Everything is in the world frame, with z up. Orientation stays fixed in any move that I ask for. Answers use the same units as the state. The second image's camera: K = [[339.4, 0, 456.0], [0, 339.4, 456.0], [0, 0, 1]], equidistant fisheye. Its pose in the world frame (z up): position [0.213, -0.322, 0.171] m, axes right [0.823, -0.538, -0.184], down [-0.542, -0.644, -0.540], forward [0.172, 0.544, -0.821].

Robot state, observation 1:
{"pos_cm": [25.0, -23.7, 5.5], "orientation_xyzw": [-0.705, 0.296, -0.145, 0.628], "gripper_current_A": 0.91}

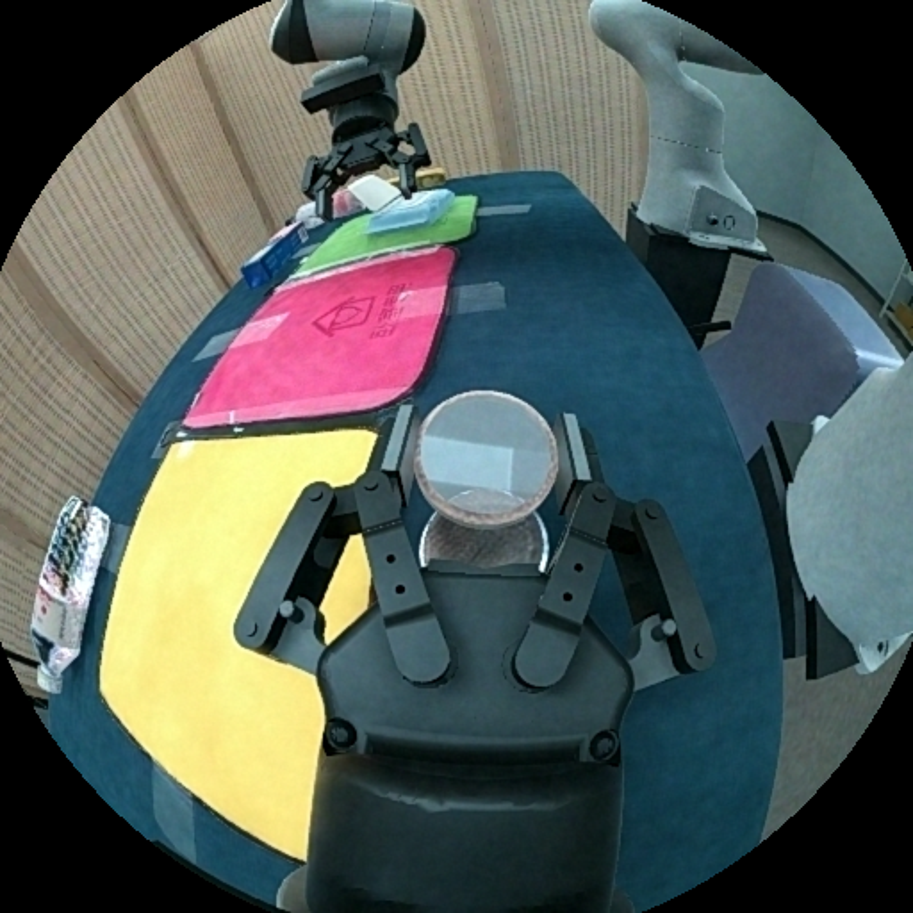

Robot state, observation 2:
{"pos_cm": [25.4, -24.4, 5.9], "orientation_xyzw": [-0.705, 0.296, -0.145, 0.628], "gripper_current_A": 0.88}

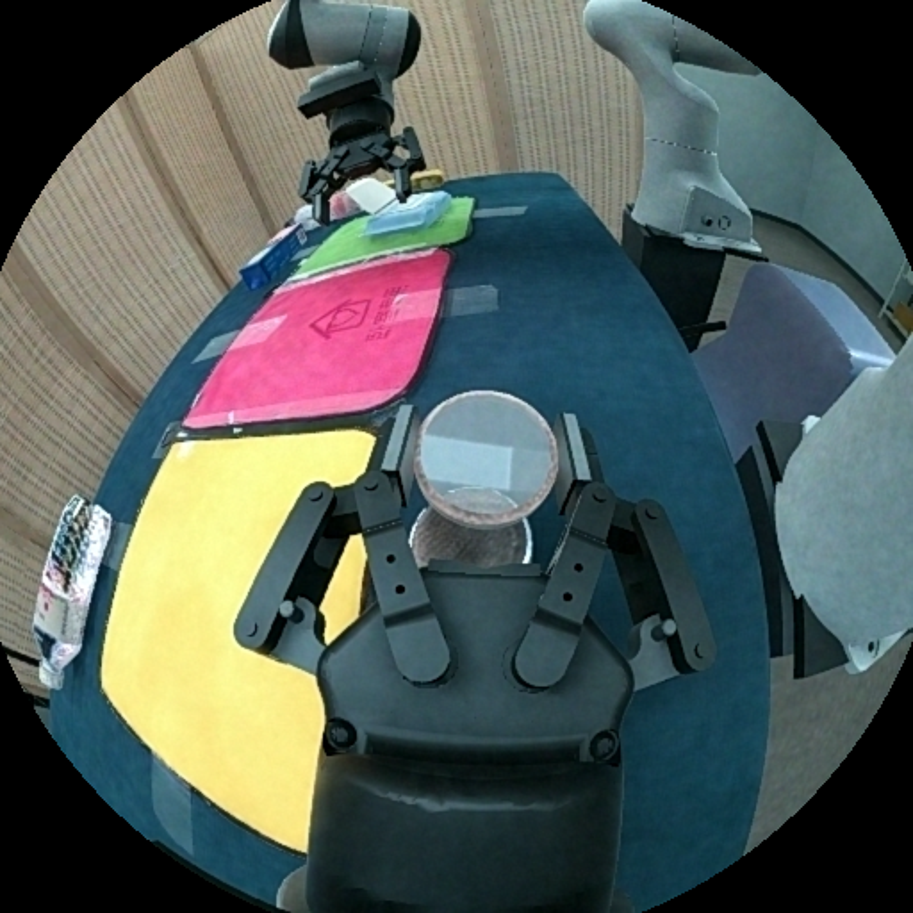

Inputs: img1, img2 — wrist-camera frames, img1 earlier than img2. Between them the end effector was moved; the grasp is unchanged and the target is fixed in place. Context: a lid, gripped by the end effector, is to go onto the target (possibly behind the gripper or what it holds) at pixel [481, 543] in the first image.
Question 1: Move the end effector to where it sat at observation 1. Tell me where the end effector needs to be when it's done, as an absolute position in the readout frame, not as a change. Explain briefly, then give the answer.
Now at [25.4, -24.4, 5.9]
Move by [-0.4, 0.7, -0.4]
x: 25.4 - 0.4 = 25.0
y: -24.4 + 0.7 = -23.7
z: 5.9 - 0.4 = 5.5
Answer: [25.0, -23.7, 5.5]
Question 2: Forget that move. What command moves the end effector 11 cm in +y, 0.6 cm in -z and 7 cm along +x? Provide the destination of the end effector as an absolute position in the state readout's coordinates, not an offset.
[32.4, -13.4, 5.3]
